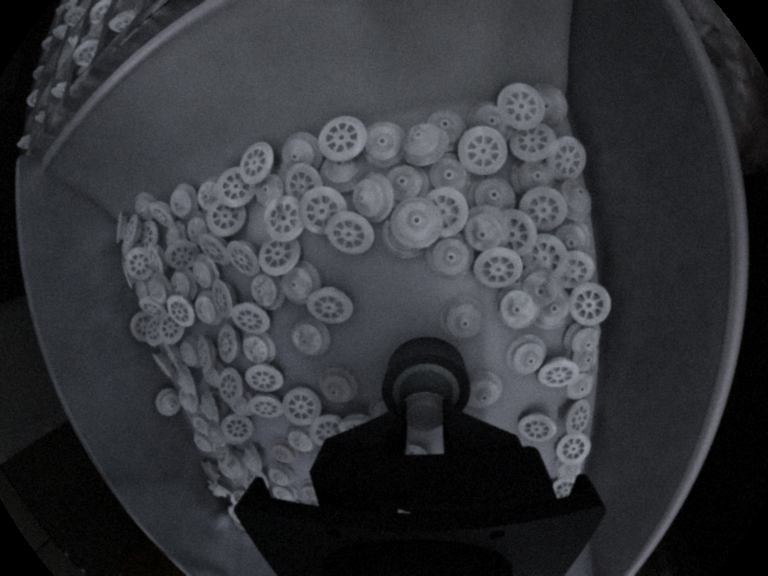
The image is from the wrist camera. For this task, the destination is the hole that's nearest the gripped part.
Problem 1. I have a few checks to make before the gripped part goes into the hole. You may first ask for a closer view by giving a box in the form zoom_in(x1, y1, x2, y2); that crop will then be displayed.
zoom_in(380, 350, 490, 460)
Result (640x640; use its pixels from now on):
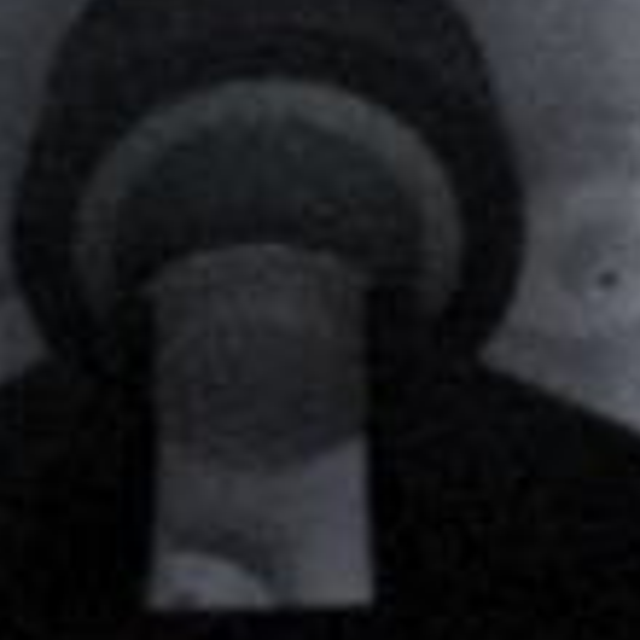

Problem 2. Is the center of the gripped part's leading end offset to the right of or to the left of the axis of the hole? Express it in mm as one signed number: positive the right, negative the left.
0

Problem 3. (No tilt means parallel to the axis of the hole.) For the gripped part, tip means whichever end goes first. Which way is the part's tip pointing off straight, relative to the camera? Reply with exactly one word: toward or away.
toward

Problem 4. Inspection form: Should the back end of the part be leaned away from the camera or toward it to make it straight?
The back end should be leaned 8° toward the camera.

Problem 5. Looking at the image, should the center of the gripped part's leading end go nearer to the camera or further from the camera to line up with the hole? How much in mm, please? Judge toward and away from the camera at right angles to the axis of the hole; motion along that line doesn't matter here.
Nearer, 7 mm

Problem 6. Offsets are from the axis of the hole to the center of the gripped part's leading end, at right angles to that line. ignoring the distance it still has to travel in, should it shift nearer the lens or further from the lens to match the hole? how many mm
nearer the lens, 7 mm

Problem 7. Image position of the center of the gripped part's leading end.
[261, 348]

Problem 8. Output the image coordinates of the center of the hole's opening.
[267, 252]

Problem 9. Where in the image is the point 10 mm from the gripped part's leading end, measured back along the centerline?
[260, 418]

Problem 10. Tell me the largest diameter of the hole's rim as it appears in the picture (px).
312 px

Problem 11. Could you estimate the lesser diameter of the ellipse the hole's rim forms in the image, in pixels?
261 px

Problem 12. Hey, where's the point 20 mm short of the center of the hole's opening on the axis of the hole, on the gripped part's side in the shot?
[265, 366]

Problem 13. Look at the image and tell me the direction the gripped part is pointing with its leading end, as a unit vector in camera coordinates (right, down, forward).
[0.12, -0.32, 0.94]

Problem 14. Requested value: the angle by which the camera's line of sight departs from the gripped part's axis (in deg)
42°

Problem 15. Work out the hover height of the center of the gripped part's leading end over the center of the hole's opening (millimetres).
7 mm

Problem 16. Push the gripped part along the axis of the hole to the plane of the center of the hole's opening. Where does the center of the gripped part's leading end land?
[262, 309]

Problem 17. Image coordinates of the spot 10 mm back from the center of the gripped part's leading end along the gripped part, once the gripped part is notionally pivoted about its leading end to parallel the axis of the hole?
[259, 407]

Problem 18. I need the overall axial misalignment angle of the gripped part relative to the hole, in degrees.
8°
